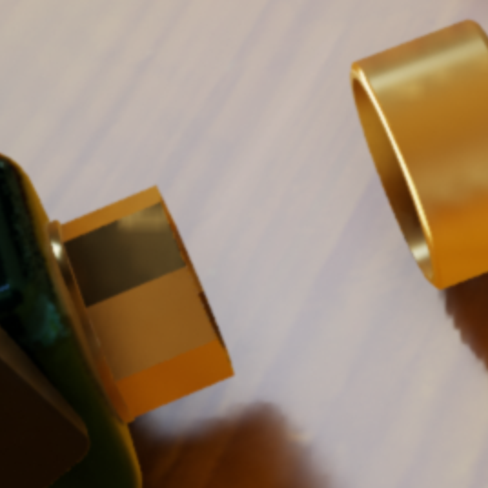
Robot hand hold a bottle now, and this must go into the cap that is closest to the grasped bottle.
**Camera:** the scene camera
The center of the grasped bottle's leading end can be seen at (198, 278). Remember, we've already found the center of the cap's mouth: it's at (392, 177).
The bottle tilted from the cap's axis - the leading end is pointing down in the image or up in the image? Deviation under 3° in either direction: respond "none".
none

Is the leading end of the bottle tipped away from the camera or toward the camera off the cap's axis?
toward

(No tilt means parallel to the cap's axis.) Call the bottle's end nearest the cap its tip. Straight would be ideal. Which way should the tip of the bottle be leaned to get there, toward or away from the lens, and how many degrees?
Away from the lens, 4°

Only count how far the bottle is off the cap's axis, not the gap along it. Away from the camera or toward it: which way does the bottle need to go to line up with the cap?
away

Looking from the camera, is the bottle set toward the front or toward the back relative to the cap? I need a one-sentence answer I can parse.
It is set toward the front.

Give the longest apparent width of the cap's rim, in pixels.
214 px

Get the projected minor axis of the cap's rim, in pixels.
23 px

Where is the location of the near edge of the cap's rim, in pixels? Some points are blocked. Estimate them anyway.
(403, 173)

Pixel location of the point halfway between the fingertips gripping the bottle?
(18, 349)

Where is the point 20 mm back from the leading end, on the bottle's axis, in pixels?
(45, 337)

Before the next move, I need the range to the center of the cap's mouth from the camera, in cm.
46.7 cm

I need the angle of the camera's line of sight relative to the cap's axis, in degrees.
84°

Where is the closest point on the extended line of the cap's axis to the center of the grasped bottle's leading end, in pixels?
(187, 256)

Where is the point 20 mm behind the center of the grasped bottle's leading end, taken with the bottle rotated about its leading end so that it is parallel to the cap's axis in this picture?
(45, 337)

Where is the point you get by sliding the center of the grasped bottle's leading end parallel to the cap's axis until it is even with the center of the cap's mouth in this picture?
(404, 199)
